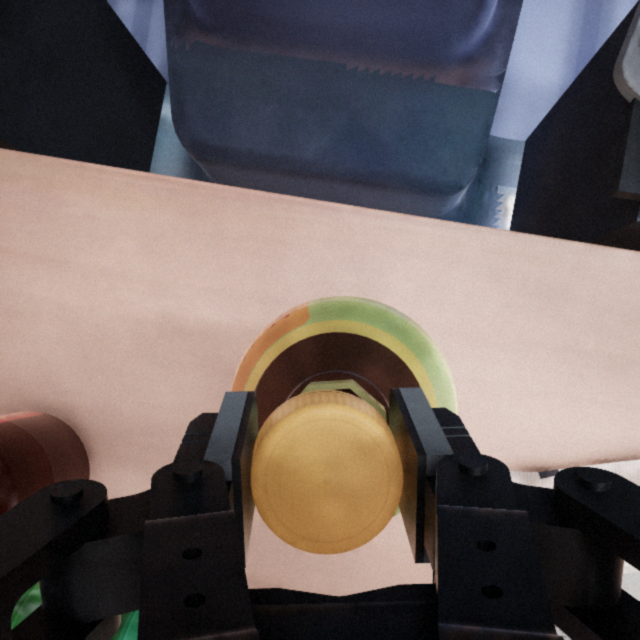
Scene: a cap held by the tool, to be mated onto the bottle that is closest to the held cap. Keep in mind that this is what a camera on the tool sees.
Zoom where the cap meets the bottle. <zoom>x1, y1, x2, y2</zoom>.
<zoom>190, 330, 460, 600</zoom>
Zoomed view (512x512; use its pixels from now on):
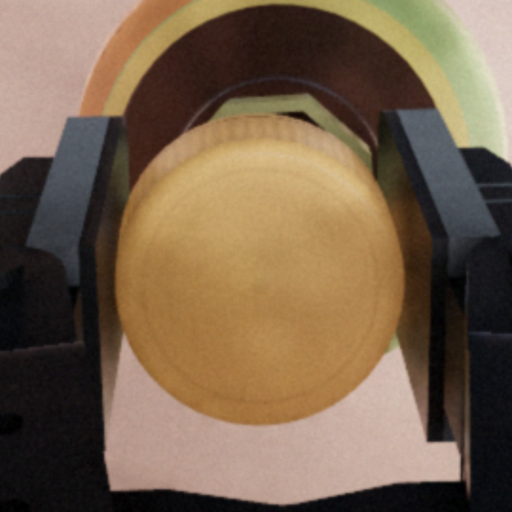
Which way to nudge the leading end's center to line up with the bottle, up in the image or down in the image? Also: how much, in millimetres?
up, 4.4 mm
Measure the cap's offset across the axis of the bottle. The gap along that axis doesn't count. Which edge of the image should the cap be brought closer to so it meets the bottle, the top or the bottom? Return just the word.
top
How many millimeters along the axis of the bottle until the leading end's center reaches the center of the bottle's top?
Hard to tell from nearly end-on: probably 0 to 13 mm. A side view would help.
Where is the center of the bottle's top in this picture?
(272, 204)
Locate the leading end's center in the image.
(256, 247)
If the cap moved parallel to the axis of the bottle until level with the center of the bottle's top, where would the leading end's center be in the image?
(258, 240)
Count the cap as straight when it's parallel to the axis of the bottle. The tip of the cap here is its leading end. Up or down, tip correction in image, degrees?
Down 4.1°
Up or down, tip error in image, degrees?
Up 4.1°
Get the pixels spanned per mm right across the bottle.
8.3
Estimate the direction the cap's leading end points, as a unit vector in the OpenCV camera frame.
[-0.02, -0.04, 1.00]
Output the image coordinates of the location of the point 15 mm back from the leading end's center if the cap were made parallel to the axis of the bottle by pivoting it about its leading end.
(248, 272)
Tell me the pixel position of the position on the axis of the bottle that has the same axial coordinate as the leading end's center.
(270, 210)
